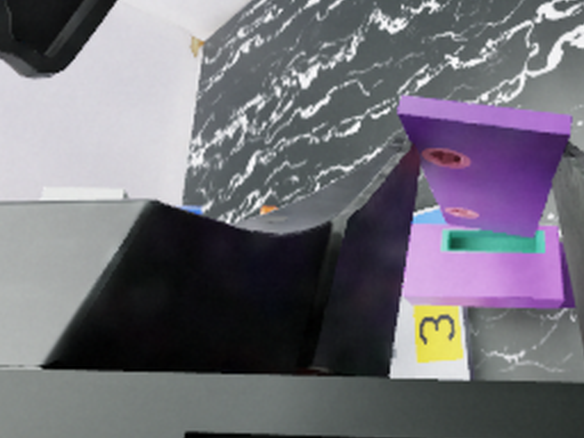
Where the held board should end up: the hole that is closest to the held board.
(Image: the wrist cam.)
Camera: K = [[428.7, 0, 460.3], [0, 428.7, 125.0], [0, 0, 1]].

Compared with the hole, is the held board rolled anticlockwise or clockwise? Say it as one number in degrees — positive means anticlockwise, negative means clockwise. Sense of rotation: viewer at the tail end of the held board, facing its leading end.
-8.4
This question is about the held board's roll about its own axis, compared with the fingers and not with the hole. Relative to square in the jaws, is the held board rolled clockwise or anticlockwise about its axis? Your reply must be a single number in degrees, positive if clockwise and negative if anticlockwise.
9.3
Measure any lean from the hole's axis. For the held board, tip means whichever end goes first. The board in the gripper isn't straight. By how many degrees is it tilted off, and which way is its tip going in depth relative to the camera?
5.7°, tip away from the camera
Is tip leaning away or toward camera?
away
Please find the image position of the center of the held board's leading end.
(490, 225)
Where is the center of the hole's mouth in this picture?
(492, 241)
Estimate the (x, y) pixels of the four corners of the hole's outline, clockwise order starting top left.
(448, 230), (537, 231), (538, 251), (447, 250)
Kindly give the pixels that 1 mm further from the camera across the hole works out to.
1.7
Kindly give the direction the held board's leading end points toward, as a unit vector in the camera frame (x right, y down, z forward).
[0.08, 0.45, 0.89]
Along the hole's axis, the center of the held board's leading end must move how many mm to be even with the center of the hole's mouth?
Hard to tell from this far: roughly 15 to 43 mm. A closer look would settle it.
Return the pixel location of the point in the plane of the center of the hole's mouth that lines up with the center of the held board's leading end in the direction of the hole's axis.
(491, 240)
